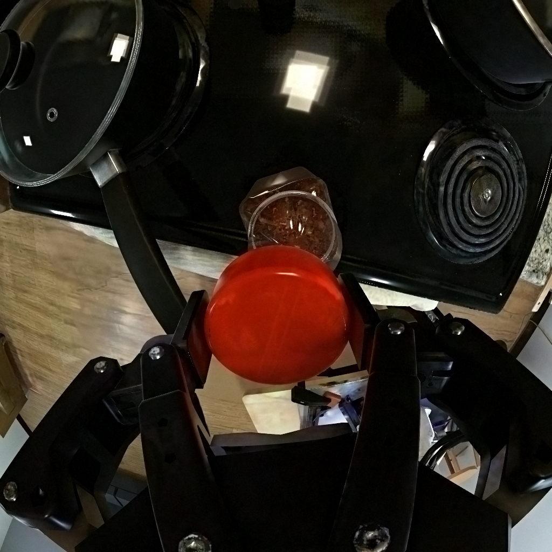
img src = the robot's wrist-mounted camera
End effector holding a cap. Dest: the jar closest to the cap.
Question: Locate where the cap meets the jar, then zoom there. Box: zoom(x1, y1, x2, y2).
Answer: zoom(190, 140, 420, 370)
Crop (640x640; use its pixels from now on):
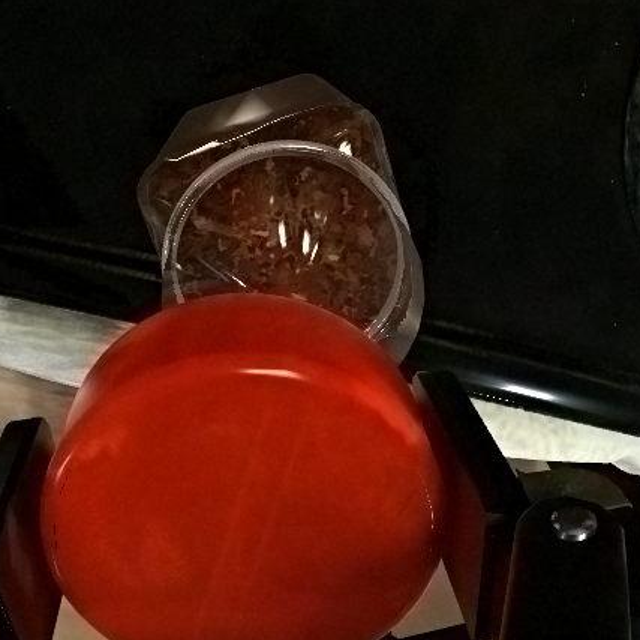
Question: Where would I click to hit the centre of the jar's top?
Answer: [293, 301]
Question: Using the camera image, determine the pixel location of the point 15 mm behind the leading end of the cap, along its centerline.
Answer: [242, 520]
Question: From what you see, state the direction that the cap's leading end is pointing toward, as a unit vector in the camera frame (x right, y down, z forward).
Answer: [0.01, -0.44, 0.90]
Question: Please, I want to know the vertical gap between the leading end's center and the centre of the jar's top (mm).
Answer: 34.8 mm
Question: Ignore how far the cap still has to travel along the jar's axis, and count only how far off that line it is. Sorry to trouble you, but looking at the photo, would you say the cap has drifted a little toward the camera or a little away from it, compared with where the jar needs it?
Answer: away
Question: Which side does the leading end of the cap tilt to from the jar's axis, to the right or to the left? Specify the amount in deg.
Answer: 0°
